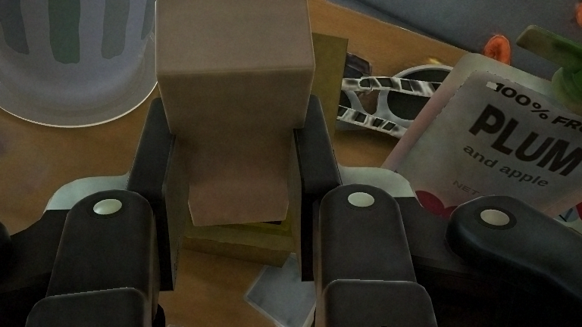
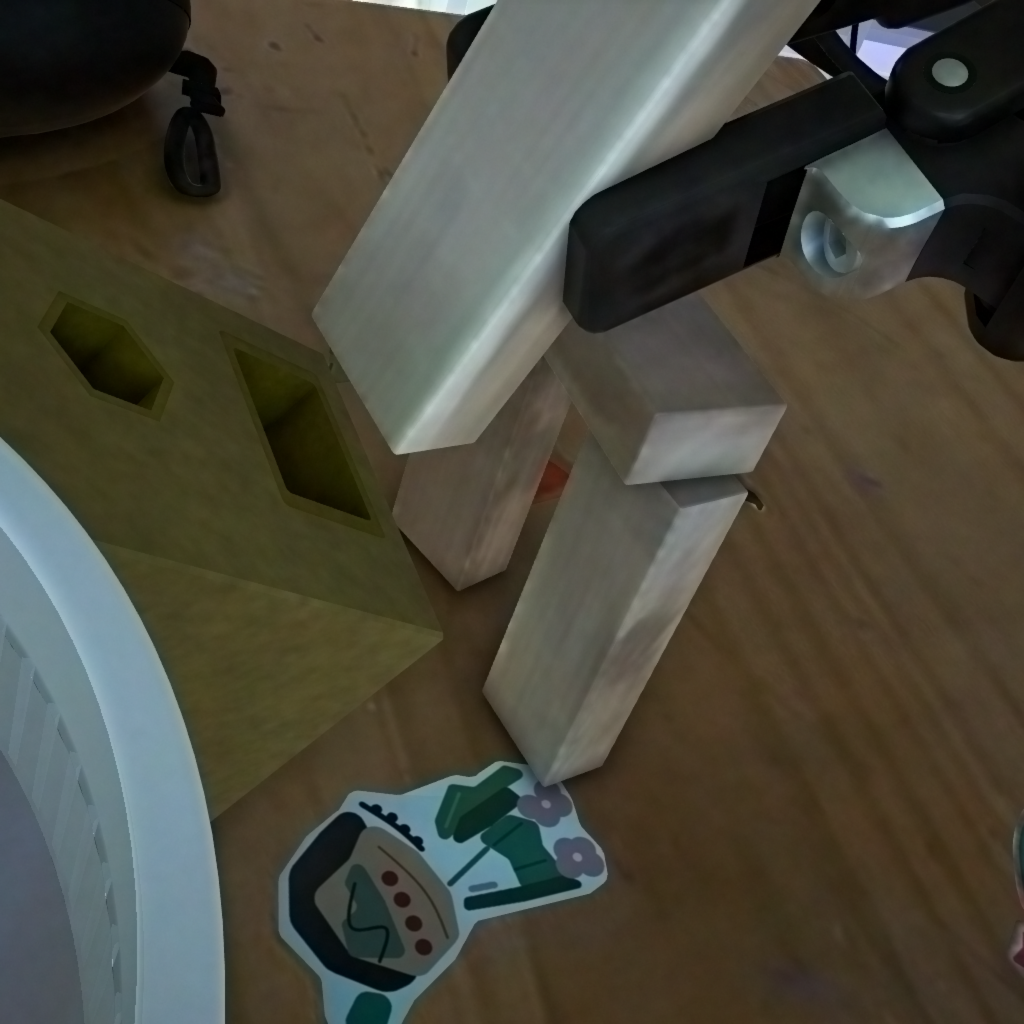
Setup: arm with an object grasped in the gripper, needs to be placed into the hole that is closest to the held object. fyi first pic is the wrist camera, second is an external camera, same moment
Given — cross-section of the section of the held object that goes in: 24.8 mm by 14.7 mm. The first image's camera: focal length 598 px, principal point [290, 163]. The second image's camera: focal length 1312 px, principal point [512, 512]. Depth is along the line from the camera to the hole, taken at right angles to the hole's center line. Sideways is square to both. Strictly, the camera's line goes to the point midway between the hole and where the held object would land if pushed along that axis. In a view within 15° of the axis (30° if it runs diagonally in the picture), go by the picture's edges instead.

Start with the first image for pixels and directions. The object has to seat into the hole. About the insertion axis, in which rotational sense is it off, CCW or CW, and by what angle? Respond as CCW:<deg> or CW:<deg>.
CCW:12
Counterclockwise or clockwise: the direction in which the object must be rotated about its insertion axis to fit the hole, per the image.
clockwise
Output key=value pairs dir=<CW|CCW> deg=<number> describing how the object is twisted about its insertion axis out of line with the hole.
dir=CCW deg=12
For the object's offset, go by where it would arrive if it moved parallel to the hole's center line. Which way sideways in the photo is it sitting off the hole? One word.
left
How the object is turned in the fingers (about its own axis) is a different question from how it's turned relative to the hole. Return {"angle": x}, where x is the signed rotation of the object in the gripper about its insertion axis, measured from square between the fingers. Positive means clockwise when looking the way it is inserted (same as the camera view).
{"angle": -2}
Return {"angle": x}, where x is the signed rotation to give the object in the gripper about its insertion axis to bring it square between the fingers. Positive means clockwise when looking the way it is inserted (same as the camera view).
{"angle": 2}
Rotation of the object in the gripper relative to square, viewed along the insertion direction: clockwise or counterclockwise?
Counterclockwise
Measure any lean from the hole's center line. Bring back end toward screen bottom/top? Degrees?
Toward screen bottom, 21°
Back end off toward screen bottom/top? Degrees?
Toward screen top, 21°
